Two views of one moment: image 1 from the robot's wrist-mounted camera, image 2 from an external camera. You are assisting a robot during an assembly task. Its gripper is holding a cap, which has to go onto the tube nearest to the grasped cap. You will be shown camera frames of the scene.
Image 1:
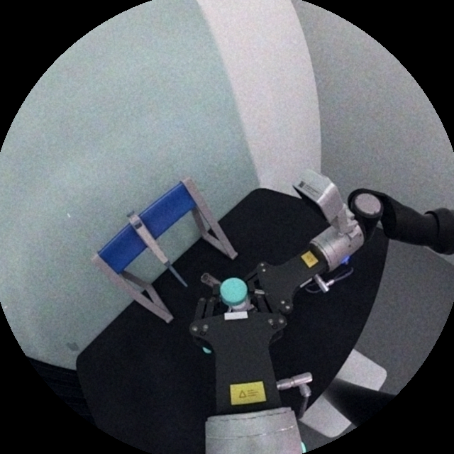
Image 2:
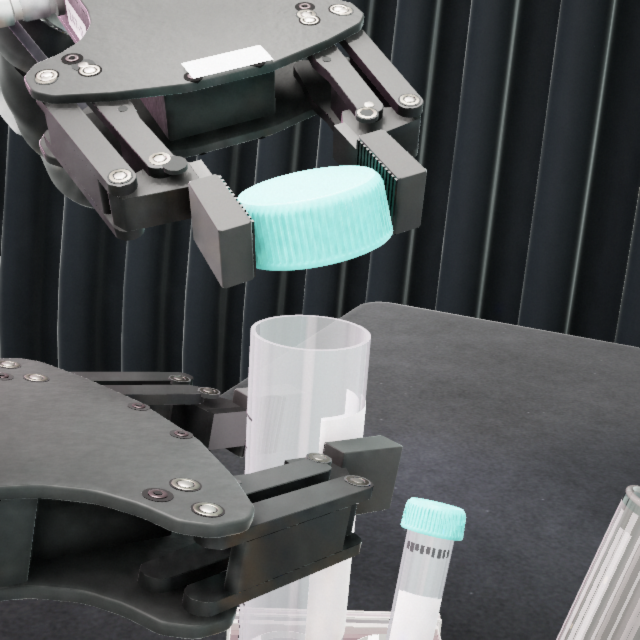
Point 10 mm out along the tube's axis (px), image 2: [313, 289]
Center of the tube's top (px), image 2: [310, 331]
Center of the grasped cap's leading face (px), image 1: [233, 293]
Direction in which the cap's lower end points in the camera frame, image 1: [0.03, 0.69, 0.73]
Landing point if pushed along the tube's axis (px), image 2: [312, 333]
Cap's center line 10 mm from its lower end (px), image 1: [233, 290]
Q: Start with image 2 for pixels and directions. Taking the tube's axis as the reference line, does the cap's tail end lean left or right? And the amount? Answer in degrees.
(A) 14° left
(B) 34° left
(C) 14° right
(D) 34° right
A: A
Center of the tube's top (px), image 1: [237, 299]
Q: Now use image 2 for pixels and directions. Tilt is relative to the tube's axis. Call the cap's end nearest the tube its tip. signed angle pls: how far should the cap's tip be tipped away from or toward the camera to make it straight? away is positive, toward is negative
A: -4°
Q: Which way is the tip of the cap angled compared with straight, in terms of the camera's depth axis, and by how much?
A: Away from the camera, 4°
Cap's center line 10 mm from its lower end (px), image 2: [309, 201]
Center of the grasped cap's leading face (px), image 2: [317, 244]
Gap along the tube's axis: 0.0211 m
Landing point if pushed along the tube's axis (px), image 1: [237, 298]
